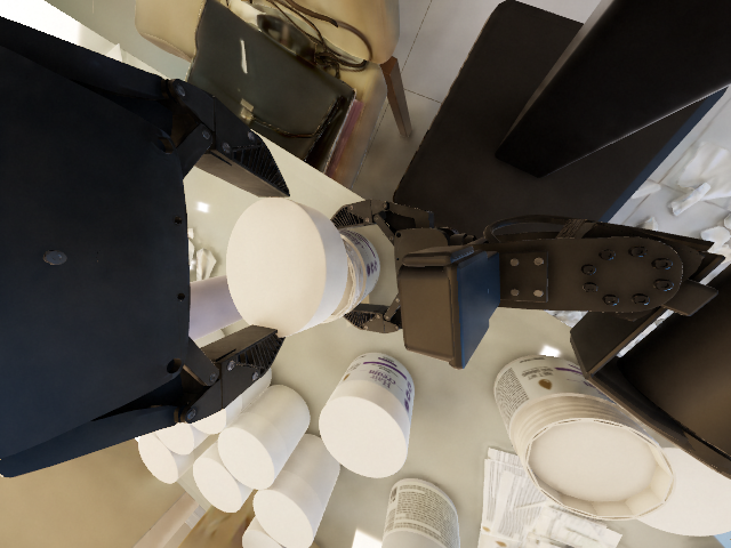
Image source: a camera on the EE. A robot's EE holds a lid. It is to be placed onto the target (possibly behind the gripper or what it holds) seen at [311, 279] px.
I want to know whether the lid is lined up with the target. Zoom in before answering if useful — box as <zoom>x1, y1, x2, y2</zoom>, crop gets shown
<zoom>180, 160, 400, 380</zoom>
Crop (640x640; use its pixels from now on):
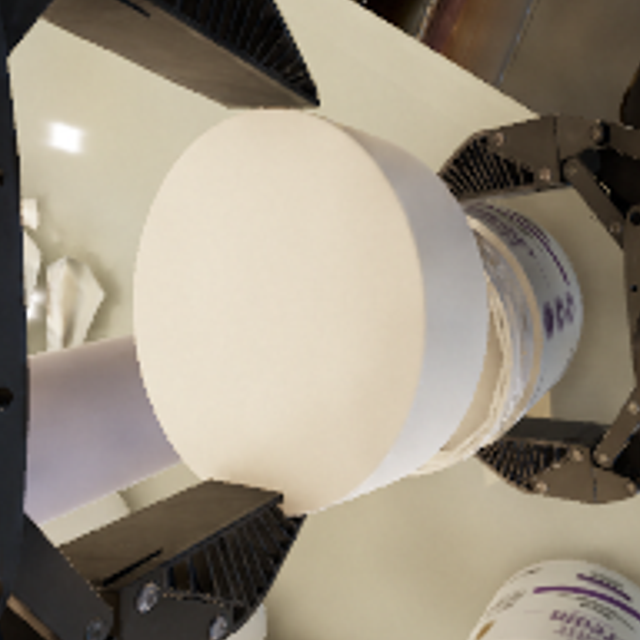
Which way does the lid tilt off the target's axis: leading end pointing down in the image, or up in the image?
down
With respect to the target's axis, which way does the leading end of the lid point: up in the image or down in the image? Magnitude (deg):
down, 10°
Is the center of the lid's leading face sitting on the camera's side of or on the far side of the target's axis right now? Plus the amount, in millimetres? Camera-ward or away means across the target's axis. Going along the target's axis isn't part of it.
camera's side, 12 mm
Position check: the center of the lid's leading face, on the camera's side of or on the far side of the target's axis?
camera's side
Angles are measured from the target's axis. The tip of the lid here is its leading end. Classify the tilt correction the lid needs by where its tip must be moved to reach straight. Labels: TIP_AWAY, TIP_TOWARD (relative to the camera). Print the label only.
TIP_AWAY
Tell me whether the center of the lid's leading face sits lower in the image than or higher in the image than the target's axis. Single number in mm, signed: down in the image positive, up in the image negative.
-15
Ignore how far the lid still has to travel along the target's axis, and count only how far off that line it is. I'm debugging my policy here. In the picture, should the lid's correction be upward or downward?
Downward
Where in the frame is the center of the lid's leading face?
(335, 312)
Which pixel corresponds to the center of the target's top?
(383, 347)
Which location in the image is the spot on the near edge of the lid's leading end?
(481, 257)
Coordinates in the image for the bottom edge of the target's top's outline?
(428, 474)
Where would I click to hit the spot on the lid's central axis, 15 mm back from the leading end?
(293, 313)
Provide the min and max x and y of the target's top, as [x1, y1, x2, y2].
[269, 209, 511, 475]
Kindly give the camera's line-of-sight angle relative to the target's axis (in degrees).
34°
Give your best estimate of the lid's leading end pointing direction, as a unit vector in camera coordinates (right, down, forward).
[0.43, -0.04, 0.90]
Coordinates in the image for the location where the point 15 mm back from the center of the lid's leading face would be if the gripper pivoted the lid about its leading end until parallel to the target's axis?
(300, 321)
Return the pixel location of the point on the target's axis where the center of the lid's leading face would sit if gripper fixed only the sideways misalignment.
(320, 372)
